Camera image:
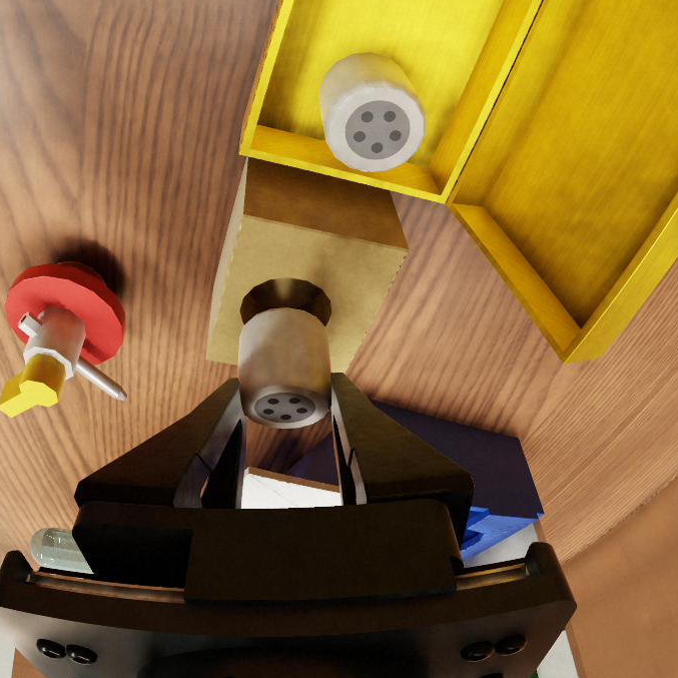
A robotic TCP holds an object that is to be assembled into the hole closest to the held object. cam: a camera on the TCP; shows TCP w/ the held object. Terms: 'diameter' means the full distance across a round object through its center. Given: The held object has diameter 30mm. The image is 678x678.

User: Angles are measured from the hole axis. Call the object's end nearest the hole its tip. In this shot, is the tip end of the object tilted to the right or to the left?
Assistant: It's tilted to the right.
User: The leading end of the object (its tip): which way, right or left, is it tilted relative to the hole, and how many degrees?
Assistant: Right, 2°
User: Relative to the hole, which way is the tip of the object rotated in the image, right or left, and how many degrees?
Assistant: Right, 2 degrees
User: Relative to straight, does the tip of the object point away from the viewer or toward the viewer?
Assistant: toward
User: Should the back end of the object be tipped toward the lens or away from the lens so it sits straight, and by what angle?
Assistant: Toward the lens, 5°
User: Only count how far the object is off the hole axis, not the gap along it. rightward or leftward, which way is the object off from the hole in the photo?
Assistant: leftward
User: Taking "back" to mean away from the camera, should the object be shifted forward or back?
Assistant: forward
